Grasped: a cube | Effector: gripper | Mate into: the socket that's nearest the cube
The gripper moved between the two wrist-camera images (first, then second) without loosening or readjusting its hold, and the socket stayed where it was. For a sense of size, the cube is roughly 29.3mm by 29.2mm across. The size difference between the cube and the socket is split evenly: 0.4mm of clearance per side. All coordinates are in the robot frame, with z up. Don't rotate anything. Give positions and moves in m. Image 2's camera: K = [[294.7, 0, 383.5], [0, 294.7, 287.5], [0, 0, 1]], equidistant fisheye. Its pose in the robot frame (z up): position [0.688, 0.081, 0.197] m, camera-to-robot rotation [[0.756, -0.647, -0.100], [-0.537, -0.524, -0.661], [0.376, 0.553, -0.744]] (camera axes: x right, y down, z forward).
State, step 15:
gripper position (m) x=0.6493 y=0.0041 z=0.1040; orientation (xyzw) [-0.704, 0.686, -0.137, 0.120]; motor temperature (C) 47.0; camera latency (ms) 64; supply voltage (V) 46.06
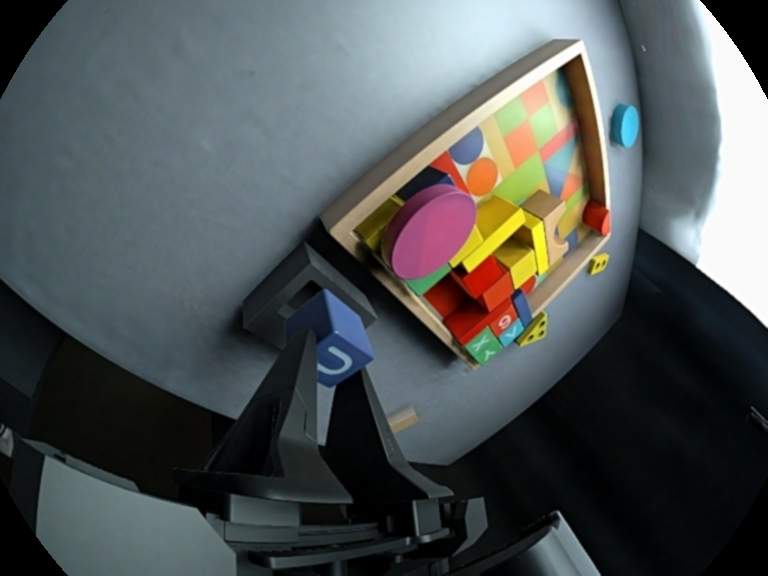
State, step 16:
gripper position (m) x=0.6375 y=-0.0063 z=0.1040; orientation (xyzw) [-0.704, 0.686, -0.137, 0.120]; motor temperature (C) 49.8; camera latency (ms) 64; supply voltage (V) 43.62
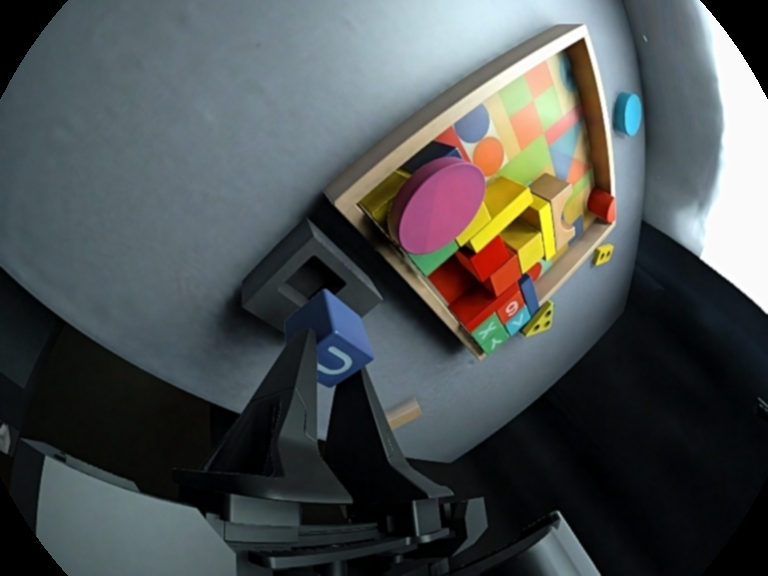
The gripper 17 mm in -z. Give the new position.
x=0.6375 y=-0.0063 z=0.0870
